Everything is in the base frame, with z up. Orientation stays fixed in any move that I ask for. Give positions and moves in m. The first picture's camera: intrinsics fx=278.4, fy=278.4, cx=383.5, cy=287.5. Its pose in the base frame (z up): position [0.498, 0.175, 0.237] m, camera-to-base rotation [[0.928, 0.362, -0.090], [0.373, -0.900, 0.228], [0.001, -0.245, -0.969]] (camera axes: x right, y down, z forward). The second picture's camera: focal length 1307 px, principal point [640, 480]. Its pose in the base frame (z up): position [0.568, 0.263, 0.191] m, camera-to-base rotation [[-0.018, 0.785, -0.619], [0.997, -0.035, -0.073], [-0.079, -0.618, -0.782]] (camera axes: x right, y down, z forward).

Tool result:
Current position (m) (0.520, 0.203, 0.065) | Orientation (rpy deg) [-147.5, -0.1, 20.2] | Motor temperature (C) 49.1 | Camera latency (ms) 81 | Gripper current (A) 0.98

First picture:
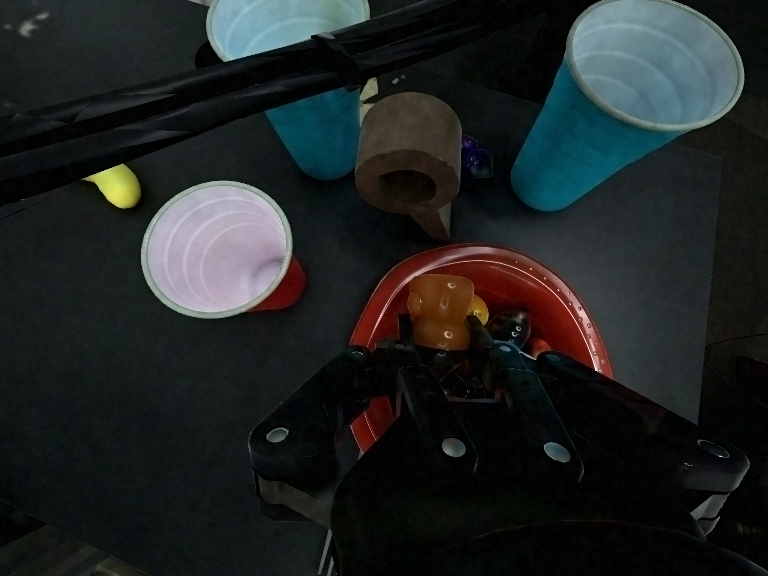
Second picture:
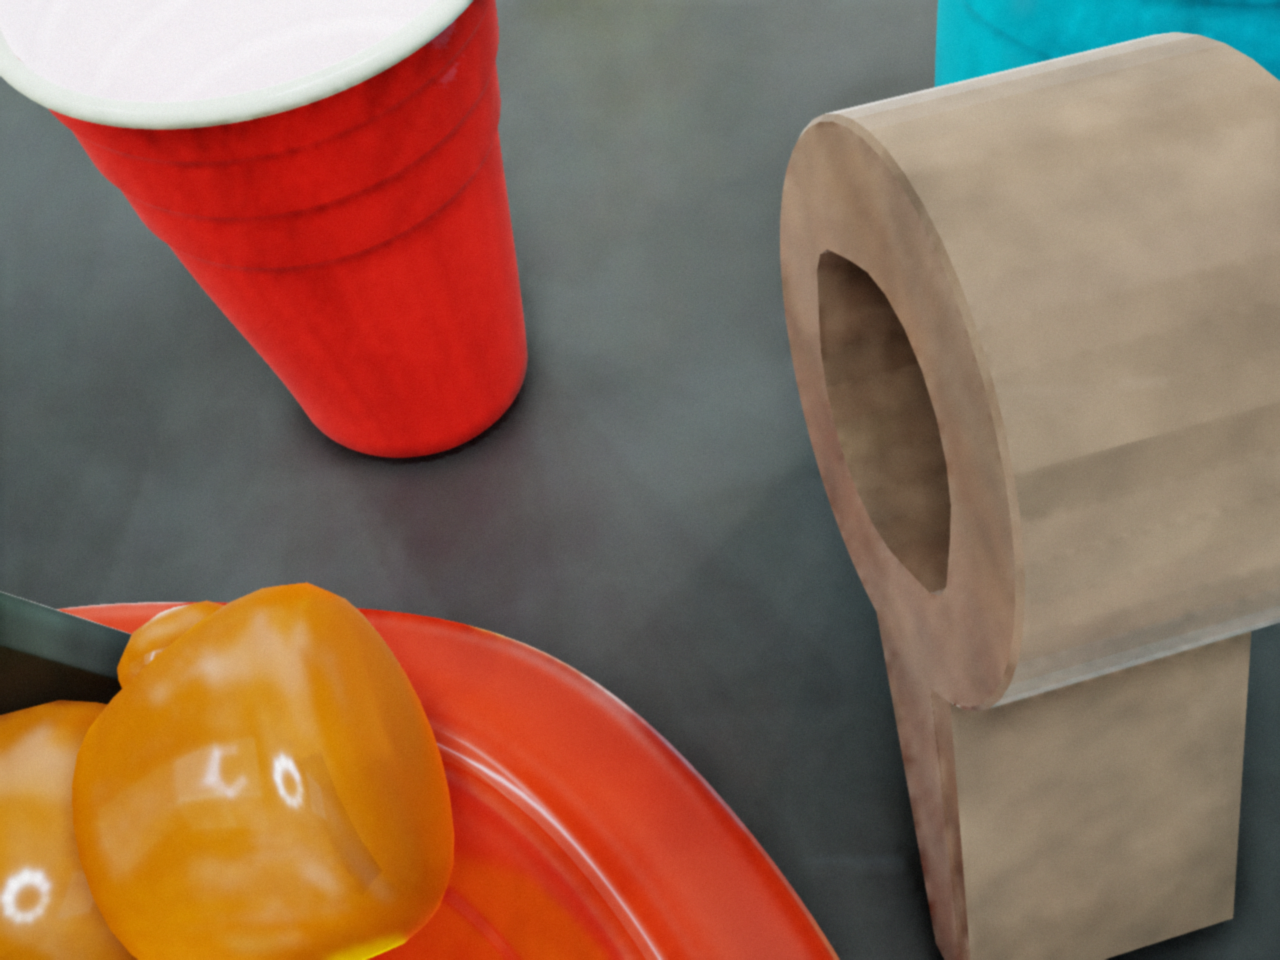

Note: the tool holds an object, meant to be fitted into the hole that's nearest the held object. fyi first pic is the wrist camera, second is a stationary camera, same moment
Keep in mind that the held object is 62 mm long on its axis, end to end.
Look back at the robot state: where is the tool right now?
(0.520, 0.203, 0.065)
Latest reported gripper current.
0.98 A
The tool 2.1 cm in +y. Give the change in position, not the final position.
(0.000, 0.021, 0.000)
